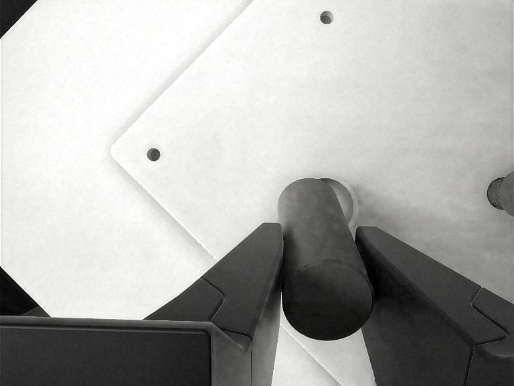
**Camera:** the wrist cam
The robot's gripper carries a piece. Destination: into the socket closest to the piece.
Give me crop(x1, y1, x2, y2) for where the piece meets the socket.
crop(160, 50, 430, 320)
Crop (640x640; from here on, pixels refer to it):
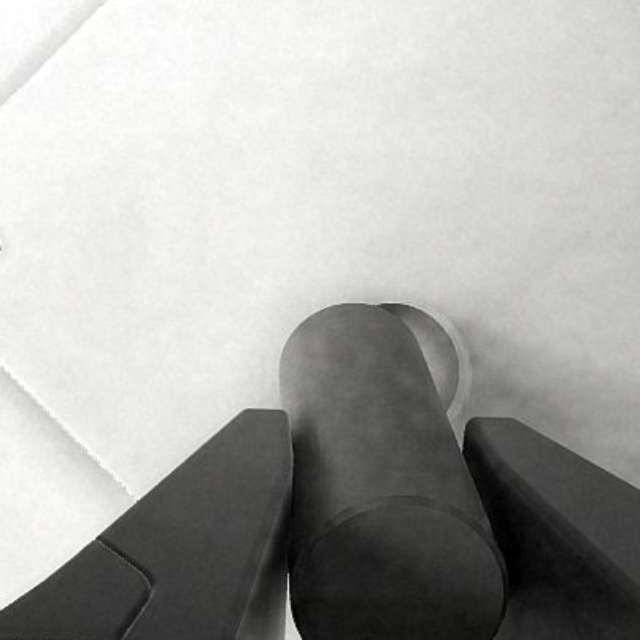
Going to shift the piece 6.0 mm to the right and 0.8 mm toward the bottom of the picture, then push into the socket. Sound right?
No. Swing the piece's back end 17.3° toward the top of the picture, pivoting on its leading end. Then make that move, and guide it straight in.
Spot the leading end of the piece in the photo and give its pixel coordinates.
(351, 371)
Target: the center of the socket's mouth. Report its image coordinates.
(396, 375)
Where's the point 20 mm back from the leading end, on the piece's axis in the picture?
(366, 441)
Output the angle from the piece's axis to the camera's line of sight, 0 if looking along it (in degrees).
20.2°
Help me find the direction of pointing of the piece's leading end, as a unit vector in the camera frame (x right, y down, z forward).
[0.02, -0.31, 0.95]
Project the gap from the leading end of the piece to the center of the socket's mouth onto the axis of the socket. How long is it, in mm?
Unclear when looking along the axis: roughly 0 to 15 mm. A look from the side would help.
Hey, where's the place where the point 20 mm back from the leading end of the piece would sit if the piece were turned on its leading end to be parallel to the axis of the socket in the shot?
(367, 380)
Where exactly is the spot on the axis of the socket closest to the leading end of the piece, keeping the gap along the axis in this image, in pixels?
(405, 378)
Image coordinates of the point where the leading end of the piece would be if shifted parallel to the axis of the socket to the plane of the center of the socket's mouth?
(345, 367)
